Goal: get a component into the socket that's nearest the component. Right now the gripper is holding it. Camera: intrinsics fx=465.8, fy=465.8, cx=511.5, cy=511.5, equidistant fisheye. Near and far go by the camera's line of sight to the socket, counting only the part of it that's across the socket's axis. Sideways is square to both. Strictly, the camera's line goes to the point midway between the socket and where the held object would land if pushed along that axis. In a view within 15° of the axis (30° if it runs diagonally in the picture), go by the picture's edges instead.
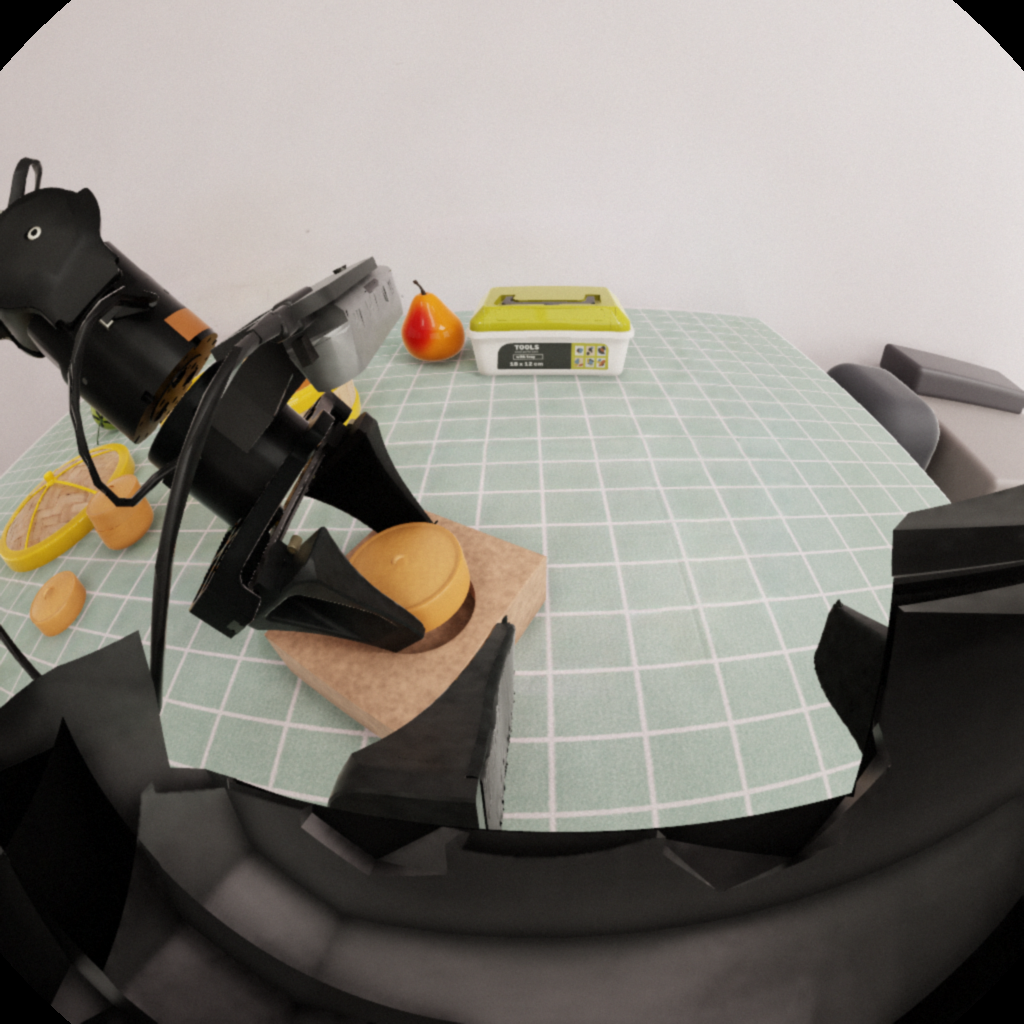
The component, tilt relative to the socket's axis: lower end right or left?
Right
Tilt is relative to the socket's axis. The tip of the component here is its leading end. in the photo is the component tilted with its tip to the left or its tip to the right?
right
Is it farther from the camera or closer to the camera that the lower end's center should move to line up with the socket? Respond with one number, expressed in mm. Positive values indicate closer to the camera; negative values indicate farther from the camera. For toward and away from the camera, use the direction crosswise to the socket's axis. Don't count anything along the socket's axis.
4
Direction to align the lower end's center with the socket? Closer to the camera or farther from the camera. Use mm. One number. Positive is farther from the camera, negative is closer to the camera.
-4
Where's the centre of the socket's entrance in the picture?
[414, 602]
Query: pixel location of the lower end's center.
[411, 588]
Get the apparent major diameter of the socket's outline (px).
121
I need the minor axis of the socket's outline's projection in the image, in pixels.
93
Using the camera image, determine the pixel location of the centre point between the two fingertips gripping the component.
[418, 584]
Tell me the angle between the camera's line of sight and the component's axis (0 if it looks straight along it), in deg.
44.9
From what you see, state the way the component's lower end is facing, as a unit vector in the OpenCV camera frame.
[0.16, 0.75, 0.65]
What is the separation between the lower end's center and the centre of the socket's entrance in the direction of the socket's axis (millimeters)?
6
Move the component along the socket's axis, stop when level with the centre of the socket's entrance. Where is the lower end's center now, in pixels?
[413, 595]
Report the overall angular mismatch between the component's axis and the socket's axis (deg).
6.7
